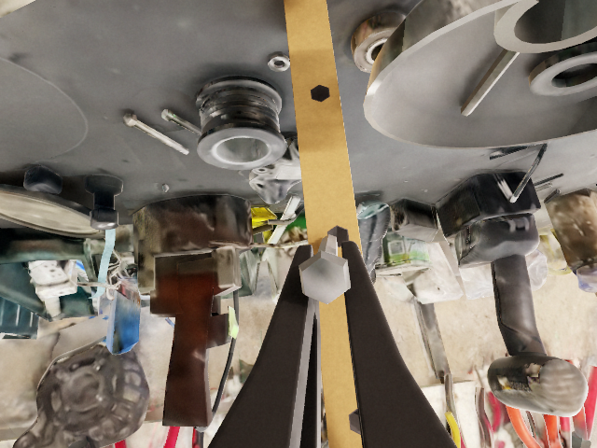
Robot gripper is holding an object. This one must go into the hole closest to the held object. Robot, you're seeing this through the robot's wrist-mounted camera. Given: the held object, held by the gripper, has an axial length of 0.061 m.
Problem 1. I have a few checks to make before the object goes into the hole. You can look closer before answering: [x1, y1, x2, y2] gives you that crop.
[270, 160, 380, 270]
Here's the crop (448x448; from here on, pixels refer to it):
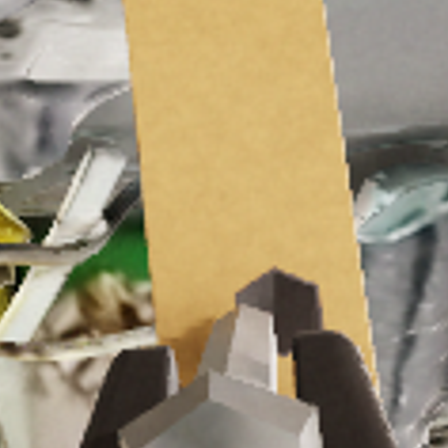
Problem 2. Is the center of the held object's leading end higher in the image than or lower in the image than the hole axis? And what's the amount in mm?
Lower, 2.2 mm
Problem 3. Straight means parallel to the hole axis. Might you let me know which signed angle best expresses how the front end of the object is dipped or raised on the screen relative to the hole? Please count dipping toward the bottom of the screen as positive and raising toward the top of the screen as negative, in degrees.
-20.1°
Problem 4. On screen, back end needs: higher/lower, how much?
Higher, 20.1°
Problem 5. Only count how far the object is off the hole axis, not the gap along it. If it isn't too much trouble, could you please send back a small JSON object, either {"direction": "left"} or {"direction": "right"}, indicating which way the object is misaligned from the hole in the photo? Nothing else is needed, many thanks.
{"direction": "left"}
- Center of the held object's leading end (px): [245, 334]
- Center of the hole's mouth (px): [279, 312]
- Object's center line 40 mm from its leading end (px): [233, 414]
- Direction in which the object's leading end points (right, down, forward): [0.10, -0.07, 0.99]
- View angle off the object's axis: 6.5 degrees
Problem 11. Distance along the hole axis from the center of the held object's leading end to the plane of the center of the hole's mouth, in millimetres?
Unclear when looking along the axis: roughly 0 to 4 mm. A look from the side would help.
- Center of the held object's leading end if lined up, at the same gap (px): [279, 307]
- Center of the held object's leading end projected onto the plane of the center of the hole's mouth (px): [245, 339]
